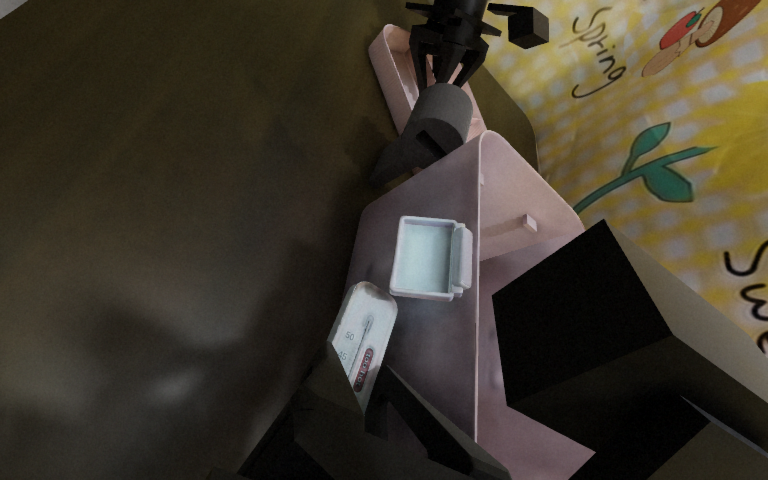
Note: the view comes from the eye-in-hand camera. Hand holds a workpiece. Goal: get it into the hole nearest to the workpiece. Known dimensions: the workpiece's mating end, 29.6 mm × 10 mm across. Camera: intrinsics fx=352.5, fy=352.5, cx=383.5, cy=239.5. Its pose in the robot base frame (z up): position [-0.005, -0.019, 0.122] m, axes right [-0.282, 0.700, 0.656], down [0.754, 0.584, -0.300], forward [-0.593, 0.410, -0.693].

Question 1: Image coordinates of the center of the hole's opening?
(431, 146)

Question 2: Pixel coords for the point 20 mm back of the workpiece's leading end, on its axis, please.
(364, 323)

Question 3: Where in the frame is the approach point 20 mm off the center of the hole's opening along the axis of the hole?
(426, 161)

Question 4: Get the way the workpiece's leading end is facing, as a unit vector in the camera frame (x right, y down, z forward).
[0.31, -0.78, 0.54]

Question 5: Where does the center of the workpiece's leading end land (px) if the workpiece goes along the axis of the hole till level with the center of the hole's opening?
(429, 140)

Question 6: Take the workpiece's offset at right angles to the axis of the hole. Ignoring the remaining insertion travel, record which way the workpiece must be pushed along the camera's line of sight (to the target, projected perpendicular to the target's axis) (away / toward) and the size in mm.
Away, 5.0 mm

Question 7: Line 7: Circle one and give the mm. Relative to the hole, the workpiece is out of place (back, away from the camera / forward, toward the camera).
Forward, toward the camera, 5.0 mm

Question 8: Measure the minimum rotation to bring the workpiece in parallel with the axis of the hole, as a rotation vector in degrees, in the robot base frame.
[0, -4, -1]

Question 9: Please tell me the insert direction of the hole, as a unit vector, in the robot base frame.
[-1.00, 0.00, 0.00]

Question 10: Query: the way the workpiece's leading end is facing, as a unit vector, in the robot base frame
[-1.00, -0.02, 0.06]

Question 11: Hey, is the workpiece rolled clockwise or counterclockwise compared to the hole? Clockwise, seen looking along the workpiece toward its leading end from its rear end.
Counterclockwise

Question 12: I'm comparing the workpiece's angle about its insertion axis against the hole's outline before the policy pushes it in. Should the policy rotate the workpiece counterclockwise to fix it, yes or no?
No.

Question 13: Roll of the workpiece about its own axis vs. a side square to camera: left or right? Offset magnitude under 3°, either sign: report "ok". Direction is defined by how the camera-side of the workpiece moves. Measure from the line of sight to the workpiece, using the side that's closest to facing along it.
Right

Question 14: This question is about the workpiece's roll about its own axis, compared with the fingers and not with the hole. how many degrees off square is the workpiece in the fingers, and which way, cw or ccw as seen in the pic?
6° cw

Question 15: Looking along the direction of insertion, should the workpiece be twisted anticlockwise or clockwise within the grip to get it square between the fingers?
anticlockwise
